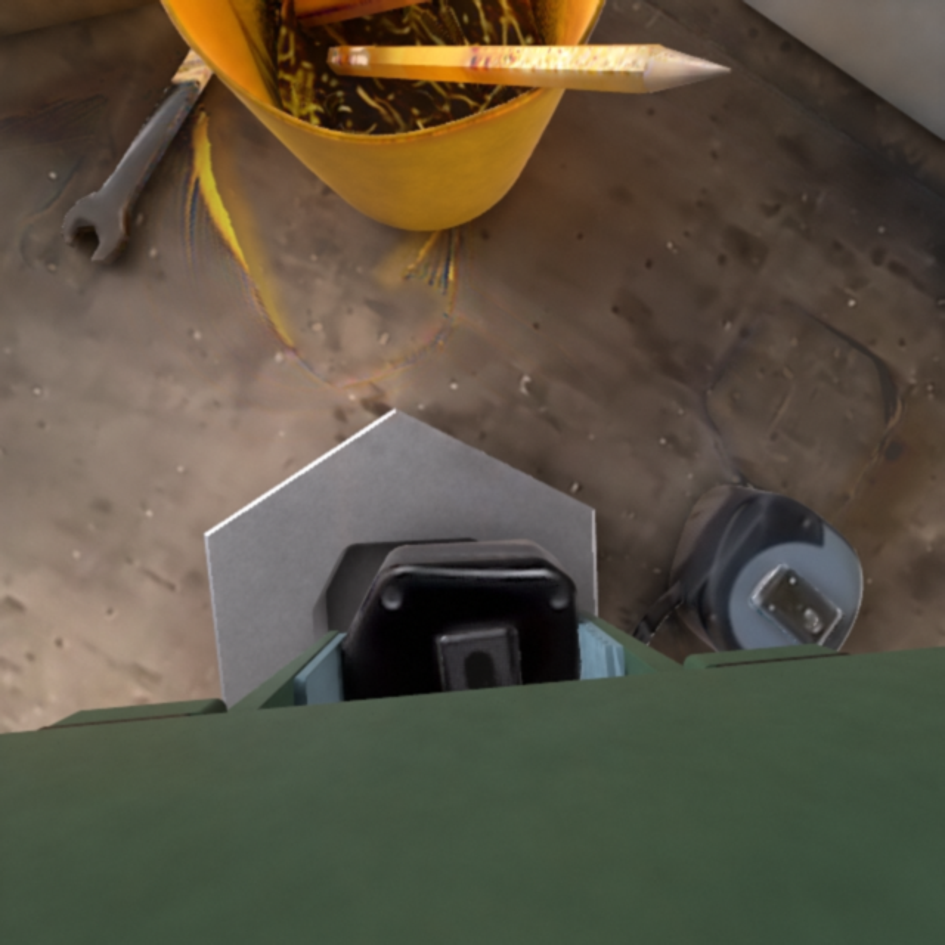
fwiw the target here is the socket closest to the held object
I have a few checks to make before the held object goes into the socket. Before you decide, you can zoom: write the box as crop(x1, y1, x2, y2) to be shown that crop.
crop(290, 310, 820, 840)
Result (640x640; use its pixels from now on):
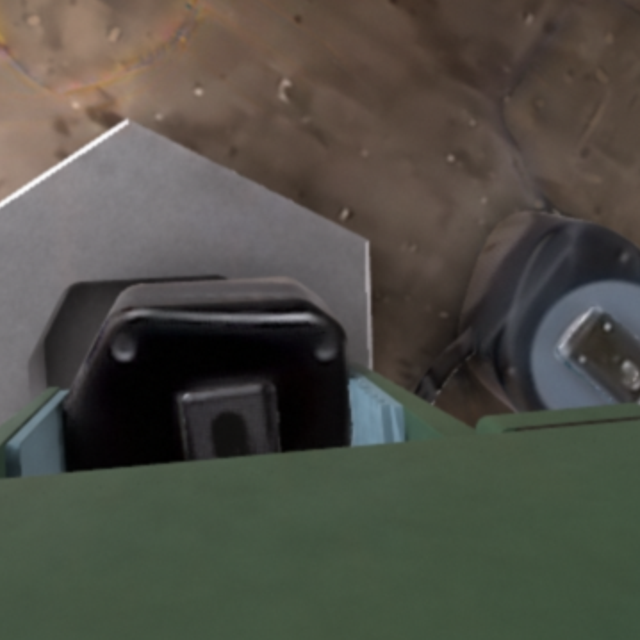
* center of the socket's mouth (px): x=146, y=386
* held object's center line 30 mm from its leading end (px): x=210, y=446
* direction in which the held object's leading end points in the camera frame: [-0.05, -0.09, 1.00]
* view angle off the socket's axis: 24 degrees
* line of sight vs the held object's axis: 24 degrees
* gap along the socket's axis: 15.3 mm
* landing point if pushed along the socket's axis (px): x=206, y=373

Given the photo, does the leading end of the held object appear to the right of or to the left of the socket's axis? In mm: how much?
right, 19.1 mm

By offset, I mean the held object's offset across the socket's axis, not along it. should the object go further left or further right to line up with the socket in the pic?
further left

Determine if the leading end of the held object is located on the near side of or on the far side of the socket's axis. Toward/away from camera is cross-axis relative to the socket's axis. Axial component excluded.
near side
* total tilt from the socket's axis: 0 degrees
